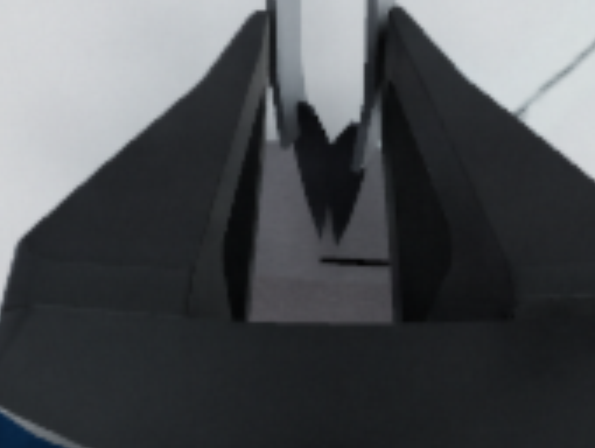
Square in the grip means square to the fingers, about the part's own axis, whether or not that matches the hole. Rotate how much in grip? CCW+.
+33°
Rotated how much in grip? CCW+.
-33°
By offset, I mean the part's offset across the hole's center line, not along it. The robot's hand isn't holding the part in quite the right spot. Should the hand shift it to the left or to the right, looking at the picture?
It should shift it to the right.
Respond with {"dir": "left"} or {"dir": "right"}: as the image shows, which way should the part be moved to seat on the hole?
{"dir": "right"}
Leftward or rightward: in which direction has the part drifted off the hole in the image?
Leftward
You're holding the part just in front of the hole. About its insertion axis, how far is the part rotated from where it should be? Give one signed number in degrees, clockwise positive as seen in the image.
+27°
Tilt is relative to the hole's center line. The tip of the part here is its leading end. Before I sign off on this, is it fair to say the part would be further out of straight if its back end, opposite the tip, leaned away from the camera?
No
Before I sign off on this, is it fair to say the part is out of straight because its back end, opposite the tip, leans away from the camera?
No
